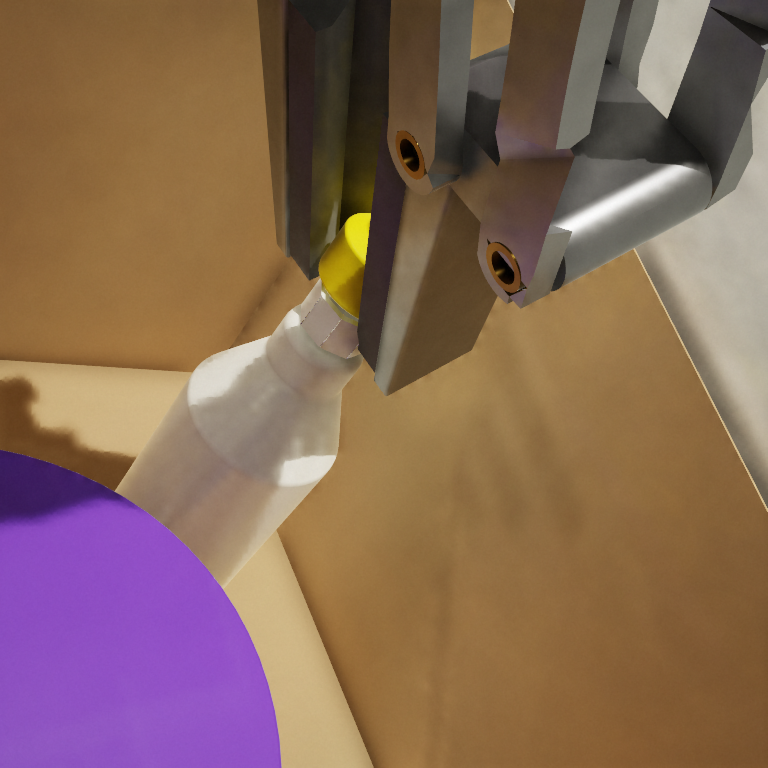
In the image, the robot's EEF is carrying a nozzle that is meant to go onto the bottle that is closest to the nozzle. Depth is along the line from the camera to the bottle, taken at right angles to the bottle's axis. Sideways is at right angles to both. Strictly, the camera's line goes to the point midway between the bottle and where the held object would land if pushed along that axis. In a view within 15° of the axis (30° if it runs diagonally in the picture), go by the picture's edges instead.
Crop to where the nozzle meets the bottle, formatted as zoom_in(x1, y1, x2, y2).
zoom_in(310, 230, 450, 370)
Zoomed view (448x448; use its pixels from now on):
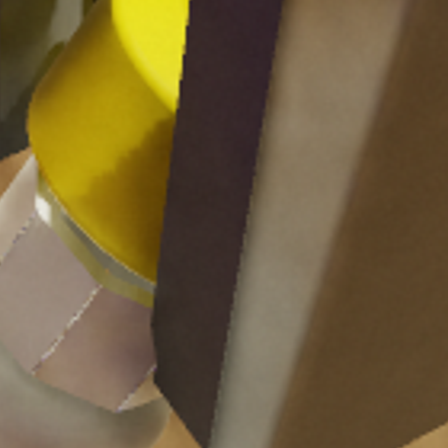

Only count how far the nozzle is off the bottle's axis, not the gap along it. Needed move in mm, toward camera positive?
3.9 mm

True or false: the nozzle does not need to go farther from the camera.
True

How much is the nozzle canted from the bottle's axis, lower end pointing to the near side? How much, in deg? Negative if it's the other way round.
0

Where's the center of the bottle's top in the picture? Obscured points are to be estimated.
[141, 225]

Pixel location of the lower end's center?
[165, 191]

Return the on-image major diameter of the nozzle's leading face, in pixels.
330 px

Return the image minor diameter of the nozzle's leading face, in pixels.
174 px

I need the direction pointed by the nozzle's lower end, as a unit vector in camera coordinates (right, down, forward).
[-0.53, 0.62, 0.58]

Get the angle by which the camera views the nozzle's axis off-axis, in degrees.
58 degrees

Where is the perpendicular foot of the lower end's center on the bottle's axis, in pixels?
[146, 219]
